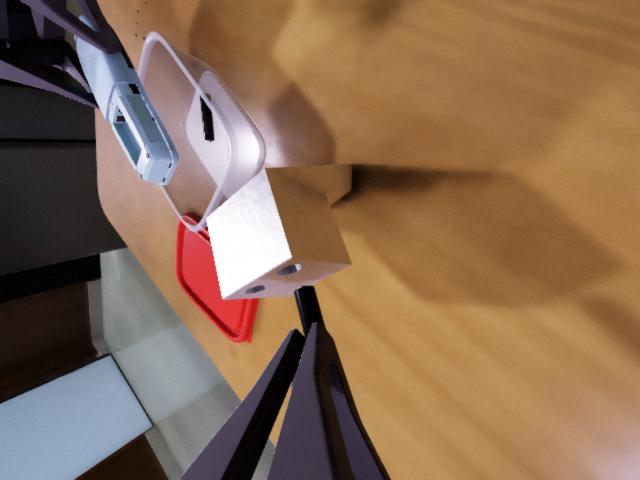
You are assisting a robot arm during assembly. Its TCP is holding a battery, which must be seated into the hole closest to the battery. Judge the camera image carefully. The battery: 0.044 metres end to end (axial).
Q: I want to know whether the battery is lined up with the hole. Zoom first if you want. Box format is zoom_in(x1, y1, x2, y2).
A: zoom_in(240, 240, 340, 340)
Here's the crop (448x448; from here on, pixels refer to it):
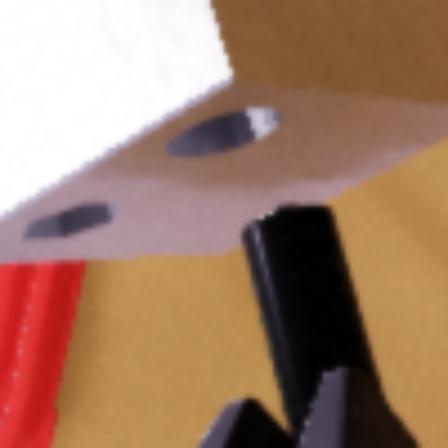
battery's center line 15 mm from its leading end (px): (319, 345)
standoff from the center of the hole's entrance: 9.9 mm
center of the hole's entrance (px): (223, 134)
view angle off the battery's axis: 77°
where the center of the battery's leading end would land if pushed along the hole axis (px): (257, 123)
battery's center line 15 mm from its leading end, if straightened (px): (325, 343)
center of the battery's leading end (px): (283, 207)
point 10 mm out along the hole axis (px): (249, 220)
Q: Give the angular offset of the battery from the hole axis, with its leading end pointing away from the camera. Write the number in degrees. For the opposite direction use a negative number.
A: -1
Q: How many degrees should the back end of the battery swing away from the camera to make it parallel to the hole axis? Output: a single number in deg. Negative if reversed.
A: -1
